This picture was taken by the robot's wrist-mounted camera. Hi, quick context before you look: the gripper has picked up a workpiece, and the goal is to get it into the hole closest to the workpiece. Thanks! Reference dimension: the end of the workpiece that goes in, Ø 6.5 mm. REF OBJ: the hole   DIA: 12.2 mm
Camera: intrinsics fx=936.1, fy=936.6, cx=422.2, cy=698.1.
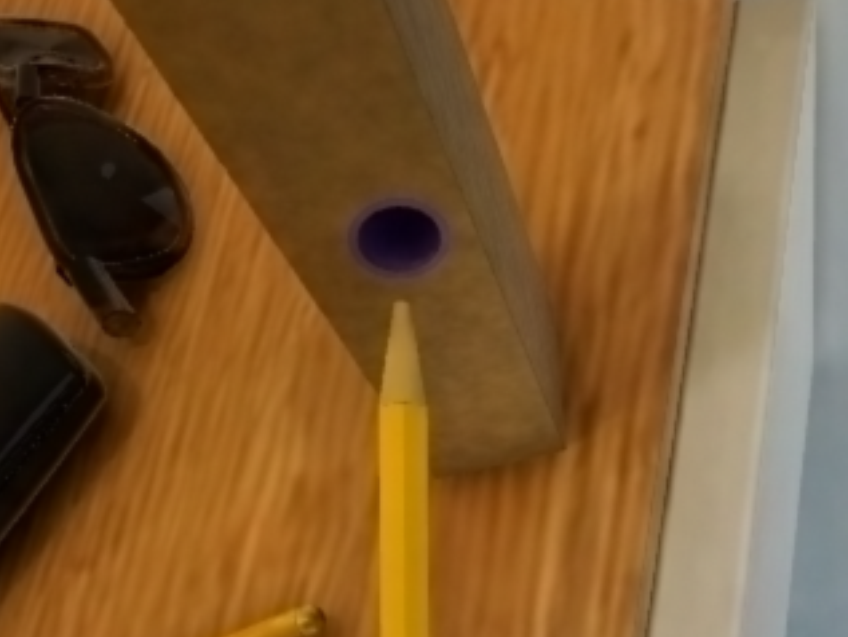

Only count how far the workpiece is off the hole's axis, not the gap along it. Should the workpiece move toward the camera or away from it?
away
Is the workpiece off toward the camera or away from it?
toward
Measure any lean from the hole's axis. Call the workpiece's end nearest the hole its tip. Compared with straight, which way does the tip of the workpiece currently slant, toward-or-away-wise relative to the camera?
Toward the camera
